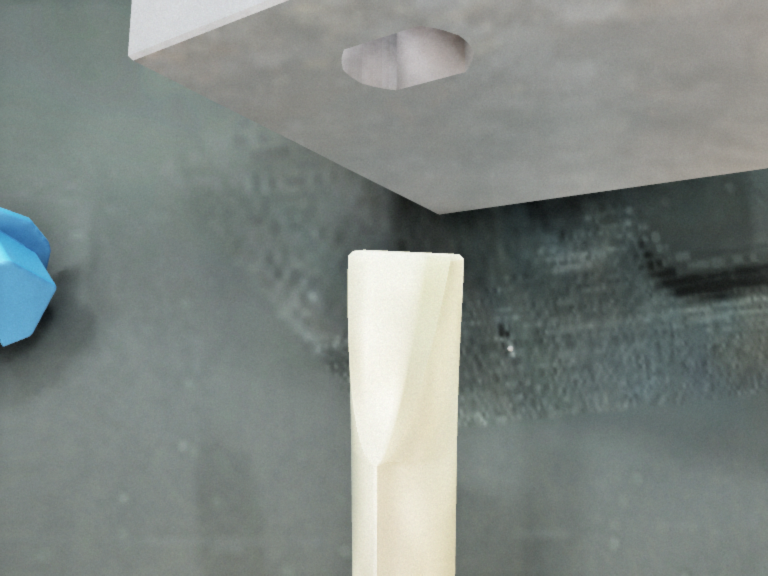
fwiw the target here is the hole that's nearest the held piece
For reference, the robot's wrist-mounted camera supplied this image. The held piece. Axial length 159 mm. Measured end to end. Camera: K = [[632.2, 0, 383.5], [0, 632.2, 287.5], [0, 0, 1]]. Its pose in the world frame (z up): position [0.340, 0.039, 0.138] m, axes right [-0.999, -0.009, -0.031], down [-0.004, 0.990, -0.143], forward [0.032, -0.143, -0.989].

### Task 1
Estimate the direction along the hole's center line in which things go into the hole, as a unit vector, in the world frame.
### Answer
[0.00, -1.00, 0.00]
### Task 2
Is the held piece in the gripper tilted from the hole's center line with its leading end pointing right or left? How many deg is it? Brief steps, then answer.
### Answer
Leading end at (404, 252)
30 mm back along its center line: (403, 526)
If it were straight, that would be at (403, 559)
The difference has a component of 0.2 px right
At about 9.75 px/mm, that's 0.2 / 9.75 = 0.0 mm
Its tail end leans asin(0.0 / 30) = 0° that way
Answer: 0°
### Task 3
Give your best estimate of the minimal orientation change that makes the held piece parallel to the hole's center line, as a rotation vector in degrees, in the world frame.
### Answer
[16, 0, 0]
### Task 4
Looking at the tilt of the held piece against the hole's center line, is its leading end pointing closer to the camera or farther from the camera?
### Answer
closer
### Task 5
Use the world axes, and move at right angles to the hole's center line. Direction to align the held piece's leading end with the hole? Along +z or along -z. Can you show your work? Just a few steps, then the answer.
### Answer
Move right ≈ 0.2 mm, along [-1.00, 0.00, 0.00]
Move farther from the camera ≈ 4.6 mm, along [0.00, 0.00, -1.00]
z: 0.2 × 0.0 + 4.6 × -1.0 = -4.6 mm
Answer: -z
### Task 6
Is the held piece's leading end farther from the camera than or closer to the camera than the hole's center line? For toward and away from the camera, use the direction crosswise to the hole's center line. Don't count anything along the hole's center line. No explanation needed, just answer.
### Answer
closer
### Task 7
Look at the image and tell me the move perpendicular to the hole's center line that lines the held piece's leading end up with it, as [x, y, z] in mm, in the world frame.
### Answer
[-0.2, 0.0, -4.6]
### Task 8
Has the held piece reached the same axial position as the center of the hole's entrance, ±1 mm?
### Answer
no
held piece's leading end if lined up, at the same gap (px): (405, 260)
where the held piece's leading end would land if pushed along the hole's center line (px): (405, 40)
